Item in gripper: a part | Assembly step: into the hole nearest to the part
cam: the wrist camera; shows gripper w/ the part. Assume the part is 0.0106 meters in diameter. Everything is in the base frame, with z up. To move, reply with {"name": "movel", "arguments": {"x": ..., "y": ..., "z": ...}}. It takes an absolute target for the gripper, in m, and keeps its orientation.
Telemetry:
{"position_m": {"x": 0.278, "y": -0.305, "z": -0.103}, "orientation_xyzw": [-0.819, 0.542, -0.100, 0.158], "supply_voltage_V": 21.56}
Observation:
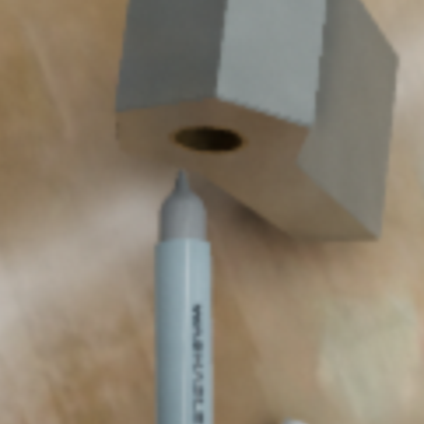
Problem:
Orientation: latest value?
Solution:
[-0.819, 0.542, -0.100, 0.158]
